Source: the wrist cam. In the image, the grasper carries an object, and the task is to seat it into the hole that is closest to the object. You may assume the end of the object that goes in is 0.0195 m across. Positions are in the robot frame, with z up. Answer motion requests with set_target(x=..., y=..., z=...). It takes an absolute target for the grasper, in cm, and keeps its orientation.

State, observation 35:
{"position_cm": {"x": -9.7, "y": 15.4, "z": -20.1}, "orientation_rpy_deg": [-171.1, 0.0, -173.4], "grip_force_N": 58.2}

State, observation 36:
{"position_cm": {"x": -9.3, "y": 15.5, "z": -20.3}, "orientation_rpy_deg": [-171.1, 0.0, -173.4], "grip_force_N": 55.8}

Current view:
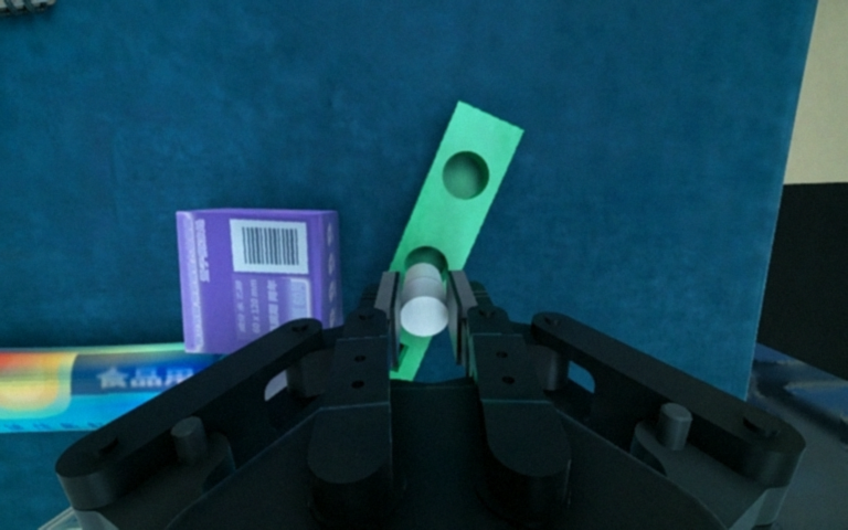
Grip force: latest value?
55.8 N

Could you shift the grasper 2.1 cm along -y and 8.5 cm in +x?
set_target(x=-0.8, y=13.4, z=-20.3)

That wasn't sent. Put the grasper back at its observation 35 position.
set_target(x=-9.7, y=15.4, z=-20.1)
